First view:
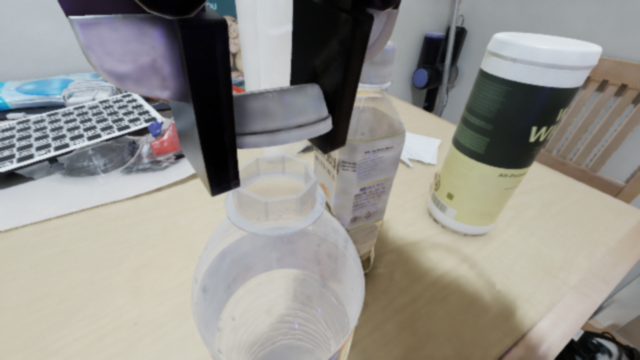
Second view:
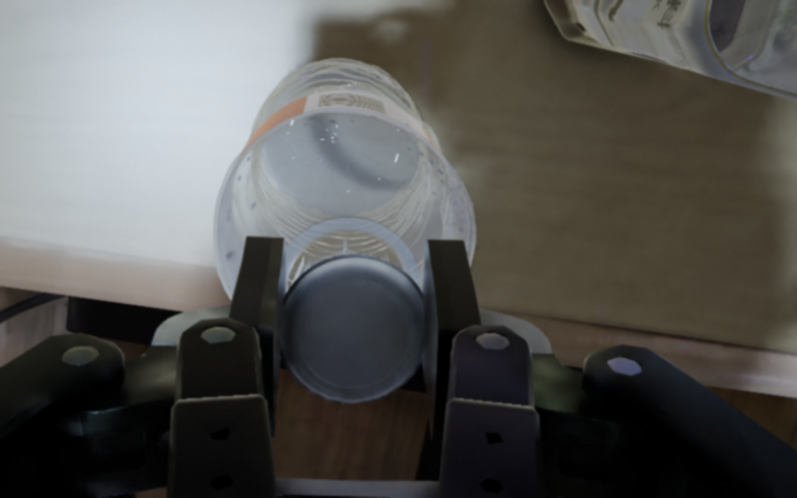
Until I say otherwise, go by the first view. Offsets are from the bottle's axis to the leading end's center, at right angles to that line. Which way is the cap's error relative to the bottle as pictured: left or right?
Right

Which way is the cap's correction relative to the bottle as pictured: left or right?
Left

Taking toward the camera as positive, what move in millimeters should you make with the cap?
0.7 mm

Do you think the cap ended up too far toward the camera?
No

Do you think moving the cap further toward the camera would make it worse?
No

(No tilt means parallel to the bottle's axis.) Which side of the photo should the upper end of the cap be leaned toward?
The right.

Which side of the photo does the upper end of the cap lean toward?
The left.

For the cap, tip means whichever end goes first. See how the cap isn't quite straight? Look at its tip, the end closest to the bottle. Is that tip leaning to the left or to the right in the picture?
Right

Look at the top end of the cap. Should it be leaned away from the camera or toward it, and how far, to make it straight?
Toward the camera, 15 degrees
